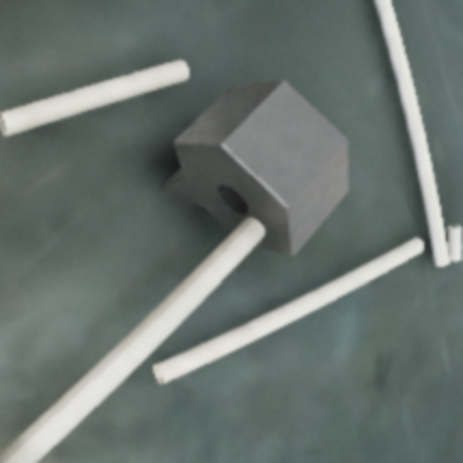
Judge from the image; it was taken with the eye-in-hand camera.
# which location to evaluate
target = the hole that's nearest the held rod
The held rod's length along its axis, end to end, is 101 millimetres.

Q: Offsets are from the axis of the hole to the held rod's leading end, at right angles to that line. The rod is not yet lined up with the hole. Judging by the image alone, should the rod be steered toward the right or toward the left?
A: Toward the left

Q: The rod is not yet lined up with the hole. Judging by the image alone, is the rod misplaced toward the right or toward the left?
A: Toward the right

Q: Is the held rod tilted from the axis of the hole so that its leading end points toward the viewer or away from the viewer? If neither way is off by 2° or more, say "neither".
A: away

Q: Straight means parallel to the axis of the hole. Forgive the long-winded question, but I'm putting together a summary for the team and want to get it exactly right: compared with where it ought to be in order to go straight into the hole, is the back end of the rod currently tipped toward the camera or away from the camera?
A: Toward

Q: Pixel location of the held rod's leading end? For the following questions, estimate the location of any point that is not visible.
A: [254, 227]

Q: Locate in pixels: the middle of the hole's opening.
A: [232, 199]

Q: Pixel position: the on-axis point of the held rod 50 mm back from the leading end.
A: [83, 397]

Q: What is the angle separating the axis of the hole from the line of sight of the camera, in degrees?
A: 67°

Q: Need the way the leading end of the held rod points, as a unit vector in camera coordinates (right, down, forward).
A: [0.69, -0.56, 0.46]

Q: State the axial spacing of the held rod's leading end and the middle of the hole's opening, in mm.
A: 1.4 mm

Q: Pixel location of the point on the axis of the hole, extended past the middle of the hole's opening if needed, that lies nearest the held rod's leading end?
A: [228, 204]

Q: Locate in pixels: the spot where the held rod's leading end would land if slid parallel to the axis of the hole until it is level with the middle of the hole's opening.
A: [259, 222]
